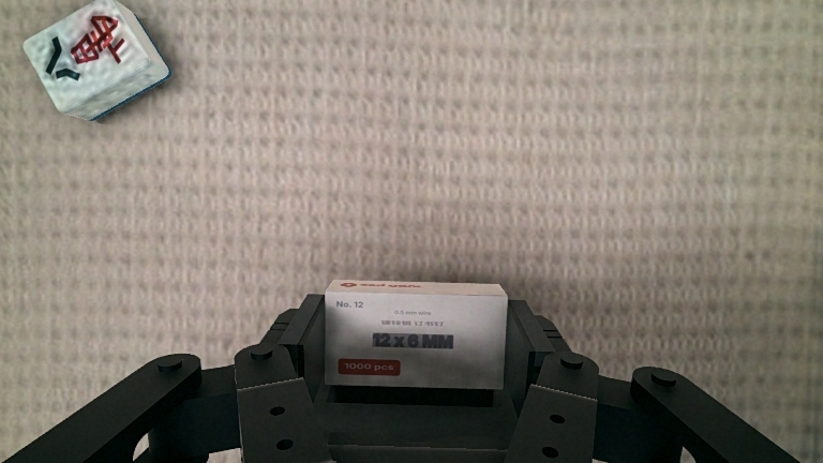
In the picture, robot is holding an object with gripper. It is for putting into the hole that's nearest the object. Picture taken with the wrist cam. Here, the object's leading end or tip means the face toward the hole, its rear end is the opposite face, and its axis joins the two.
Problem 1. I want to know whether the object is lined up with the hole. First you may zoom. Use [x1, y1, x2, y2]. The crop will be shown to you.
[250, 103, 610, 463]
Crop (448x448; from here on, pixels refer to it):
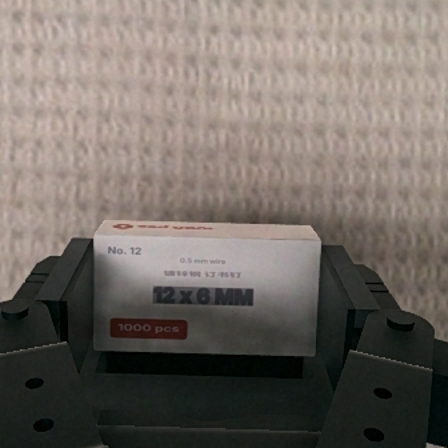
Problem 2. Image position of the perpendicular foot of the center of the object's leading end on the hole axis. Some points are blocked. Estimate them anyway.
(205, 333)
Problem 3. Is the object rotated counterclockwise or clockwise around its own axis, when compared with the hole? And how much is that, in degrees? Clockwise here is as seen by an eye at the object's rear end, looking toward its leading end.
counterclockwise, 0.3 degrees
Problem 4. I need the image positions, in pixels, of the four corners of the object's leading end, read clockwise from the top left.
(103, 326), (305, 331), (315, 357), (93, 351)
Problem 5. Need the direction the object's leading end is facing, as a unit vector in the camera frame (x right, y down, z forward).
[-0.03, 0.99, 0.13]
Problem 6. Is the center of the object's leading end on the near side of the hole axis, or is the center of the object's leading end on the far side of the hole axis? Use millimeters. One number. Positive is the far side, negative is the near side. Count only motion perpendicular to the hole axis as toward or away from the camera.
-3.5
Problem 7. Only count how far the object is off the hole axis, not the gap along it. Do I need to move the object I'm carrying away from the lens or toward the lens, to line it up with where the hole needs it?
I need to move it away from the lens.
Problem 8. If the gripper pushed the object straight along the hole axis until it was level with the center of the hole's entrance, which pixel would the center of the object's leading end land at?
(203, 364)
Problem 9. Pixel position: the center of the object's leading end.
(204, 341)
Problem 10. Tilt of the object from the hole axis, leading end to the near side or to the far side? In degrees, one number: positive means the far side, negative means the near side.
-8.5
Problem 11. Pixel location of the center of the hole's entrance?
(204, 357)
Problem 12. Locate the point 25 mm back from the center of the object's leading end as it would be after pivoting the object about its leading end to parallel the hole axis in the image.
(206, 253)
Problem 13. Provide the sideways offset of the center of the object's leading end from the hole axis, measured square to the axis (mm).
3.5 mm
